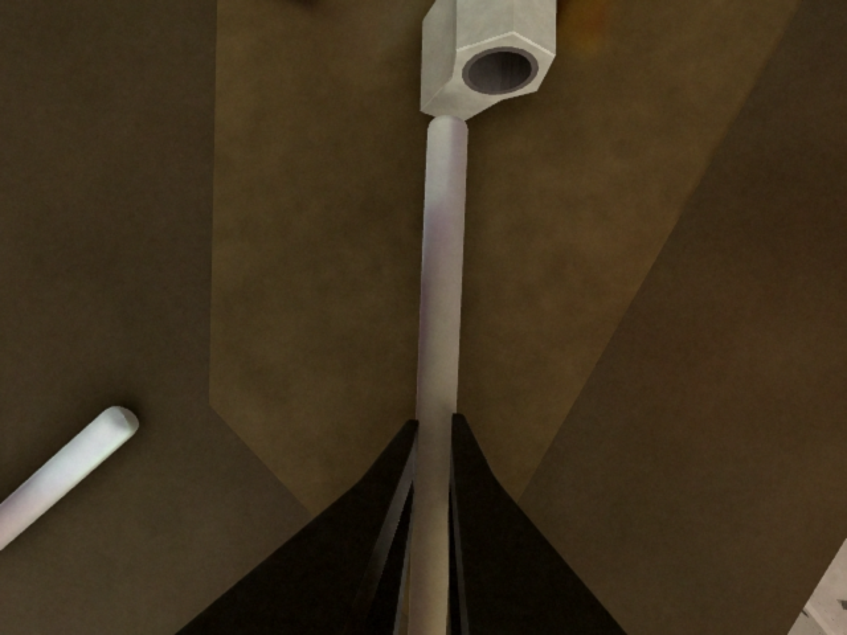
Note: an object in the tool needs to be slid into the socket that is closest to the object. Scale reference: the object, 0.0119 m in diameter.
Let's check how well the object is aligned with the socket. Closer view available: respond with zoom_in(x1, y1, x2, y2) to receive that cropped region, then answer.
zoom_in(280, 0, 590, 310)
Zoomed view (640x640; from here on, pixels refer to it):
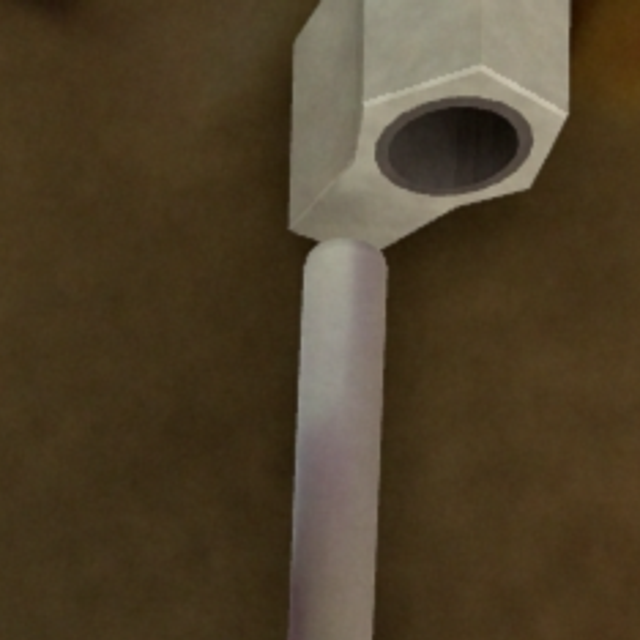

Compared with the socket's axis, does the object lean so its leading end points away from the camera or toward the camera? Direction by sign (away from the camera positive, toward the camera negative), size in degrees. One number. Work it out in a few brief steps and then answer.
Leading end at (346, 256)
30 mm back along its center line: (337, 456)
If it were straight, that would be at (341, 462)
The difference has a component of 5.1 px toward the camera
At about 2.06 px/mm, that's 5.1 / 2.06 = 2.5 mm
Its rear end leans asin(2.5 / 30) = 5° that way, so its leading end points away from the camera
Answer: +5

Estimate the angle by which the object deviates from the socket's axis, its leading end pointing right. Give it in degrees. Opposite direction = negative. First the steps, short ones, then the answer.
Leading end at (346, 256)
30 mm back along its center line: (337, 456)
If it were straight, that would be at (341, 462)
The difference has a component of 2.3 px left
At about 7.12 px/mm, that's 2.3 / 7.12 = 0.3 mm
Its rear end leans asin(0.3 / 30) = 1° that way, so its leading end points right
Answer: +1

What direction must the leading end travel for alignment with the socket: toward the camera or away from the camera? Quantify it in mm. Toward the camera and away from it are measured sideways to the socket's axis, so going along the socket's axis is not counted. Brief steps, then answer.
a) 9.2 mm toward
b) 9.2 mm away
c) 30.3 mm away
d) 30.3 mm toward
Leading end at (346, 256), socket at (452, 150)
Gap along the axis ≈ 9.1 mm
Pushed straight in, it lands at (347, 195)
Its miss has a component of 40.7 px away from the camera
Scale that way ≈ 4.41 px/mm
Offset = 40.7 / 4.41 = 9.2 mm
Answer: a

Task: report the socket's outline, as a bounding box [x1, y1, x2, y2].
[388, 106, 518, 188]

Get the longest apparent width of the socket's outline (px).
131 px

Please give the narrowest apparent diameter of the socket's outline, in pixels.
80 px

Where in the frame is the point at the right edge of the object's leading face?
(386, 255)

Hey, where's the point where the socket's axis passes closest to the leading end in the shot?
(451, 217)

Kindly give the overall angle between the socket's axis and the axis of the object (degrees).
5 deg
